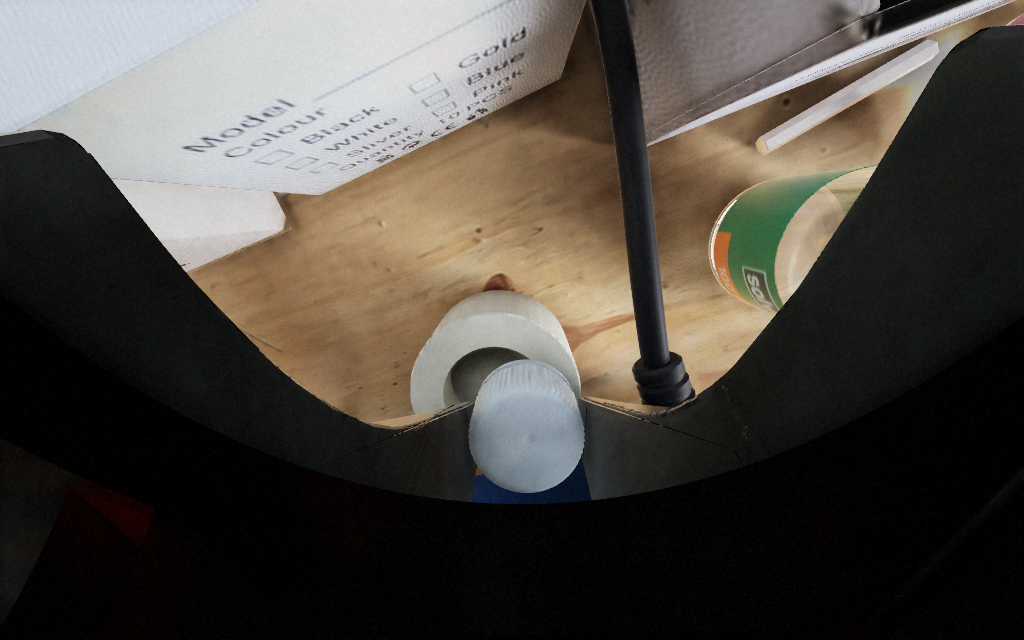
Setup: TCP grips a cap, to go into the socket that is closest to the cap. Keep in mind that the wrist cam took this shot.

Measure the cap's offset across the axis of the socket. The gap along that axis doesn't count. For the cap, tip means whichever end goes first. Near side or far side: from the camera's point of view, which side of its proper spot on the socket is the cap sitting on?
Far side
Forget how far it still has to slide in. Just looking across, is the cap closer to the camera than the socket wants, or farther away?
farther away
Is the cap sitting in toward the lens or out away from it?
out
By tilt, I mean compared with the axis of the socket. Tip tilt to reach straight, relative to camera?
5° toward the camera.
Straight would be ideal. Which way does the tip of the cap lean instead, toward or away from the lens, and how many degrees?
Away from the lens, 5°
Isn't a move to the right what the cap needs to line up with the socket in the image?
No
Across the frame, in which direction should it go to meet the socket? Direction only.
left
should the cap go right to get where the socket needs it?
no
